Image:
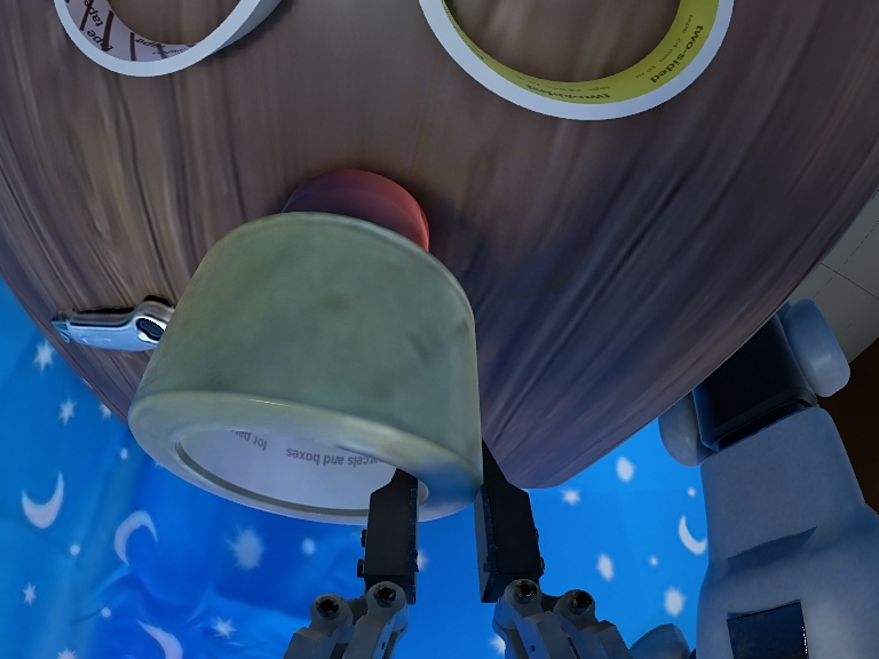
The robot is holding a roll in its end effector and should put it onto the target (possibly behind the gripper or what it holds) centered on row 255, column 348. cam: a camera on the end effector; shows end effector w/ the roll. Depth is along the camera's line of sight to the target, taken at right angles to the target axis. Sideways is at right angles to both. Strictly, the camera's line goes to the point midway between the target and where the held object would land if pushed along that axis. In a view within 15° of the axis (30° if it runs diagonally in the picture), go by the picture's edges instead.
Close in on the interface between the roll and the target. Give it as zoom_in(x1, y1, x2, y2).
zoom_in(70, 120, 510, 560)
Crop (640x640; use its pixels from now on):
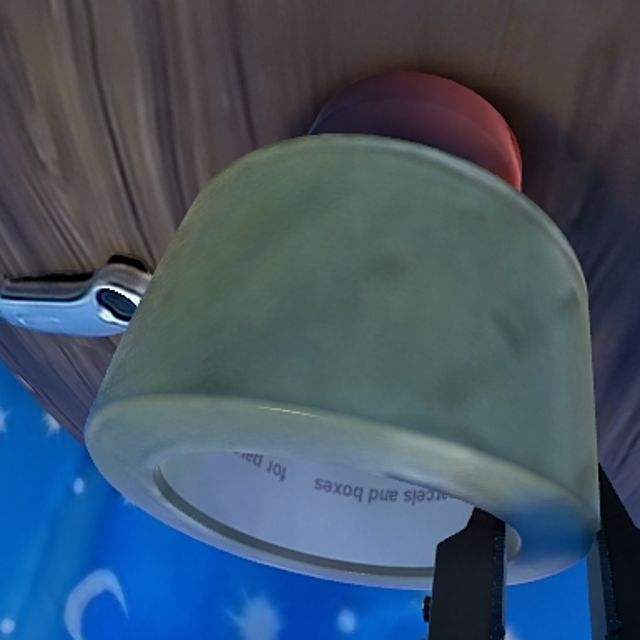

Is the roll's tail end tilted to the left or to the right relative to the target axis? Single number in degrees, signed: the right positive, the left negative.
0

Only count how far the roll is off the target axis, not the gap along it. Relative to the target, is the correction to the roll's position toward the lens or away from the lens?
Toward the lens

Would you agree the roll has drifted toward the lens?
No

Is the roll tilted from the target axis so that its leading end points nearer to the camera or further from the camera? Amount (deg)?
further, 2°
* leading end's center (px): [377, 307]
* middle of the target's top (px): [404, 197]
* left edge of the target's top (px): [295, 169]
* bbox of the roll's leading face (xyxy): [184, 129, 586, 410]
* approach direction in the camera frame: [0.02, -0.79, 0.62]
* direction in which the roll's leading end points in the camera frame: [0.01, -0.77, 0.64]
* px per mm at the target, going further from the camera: 2.5
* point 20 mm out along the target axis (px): [391, 245]
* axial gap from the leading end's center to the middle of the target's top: 32.4 mm
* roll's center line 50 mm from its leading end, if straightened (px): [341, 477]
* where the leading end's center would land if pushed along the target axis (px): [397, 225]
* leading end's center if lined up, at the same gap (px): [382, 279]
